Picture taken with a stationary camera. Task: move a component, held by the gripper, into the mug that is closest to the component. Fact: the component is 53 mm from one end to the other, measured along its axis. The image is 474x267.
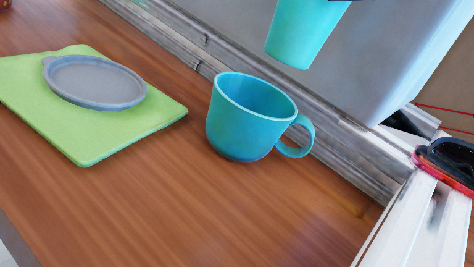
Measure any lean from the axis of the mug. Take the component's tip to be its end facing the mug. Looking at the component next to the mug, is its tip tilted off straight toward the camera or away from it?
Its tip is tilted off toward the camera.
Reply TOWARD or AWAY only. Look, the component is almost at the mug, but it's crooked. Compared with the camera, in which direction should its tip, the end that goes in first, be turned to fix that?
AWAY
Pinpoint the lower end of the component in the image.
[285, 58]
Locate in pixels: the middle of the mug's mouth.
[257, 93]
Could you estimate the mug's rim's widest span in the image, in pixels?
85 px
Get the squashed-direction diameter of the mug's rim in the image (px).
32 px
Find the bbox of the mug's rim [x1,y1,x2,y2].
[217, 72, 295, 117]
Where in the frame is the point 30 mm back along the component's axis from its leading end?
[307, 10]
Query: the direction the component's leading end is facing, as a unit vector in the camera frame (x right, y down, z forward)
[-0.36, 0.82, 0.44]
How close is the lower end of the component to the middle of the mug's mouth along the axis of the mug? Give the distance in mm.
27.8 mm
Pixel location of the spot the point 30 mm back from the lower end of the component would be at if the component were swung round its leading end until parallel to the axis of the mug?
[307, 11]
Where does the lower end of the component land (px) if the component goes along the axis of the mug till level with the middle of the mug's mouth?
[267, 97]
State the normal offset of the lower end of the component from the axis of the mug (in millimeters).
7.2 mm
